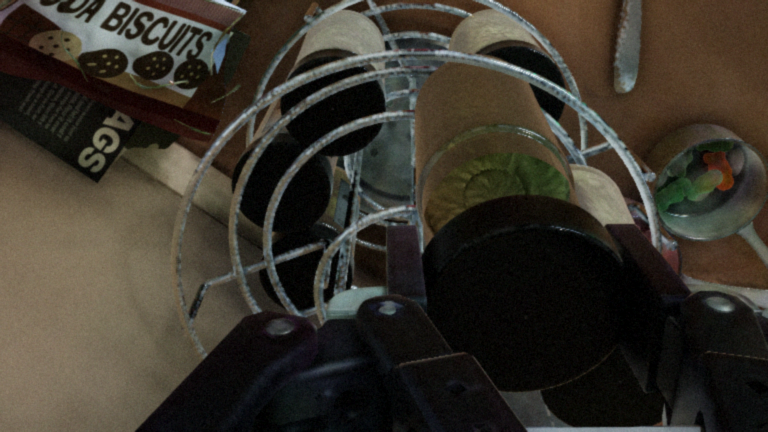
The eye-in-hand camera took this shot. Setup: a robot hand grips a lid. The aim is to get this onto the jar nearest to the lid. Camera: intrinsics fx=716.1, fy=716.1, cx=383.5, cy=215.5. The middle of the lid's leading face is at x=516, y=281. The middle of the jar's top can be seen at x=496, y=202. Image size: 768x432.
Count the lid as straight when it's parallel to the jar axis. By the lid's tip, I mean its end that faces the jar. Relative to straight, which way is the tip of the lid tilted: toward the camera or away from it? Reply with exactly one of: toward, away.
toward
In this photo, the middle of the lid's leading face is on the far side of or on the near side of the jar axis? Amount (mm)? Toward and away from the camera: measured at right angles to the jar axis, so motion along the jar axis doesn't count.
0 mm
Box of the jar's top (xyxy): [427, 138, 565, 261]
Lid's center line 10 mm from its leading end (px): x=523, y=309
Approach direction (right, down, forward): [0.03, -0.45, 0.89]
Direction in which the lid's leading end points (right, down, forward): [0.00, -0.53, 0.85]
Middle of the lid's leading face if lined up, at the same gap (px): x=515, y=279
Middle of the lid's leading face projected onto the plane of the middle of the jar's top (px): x=496, y=204
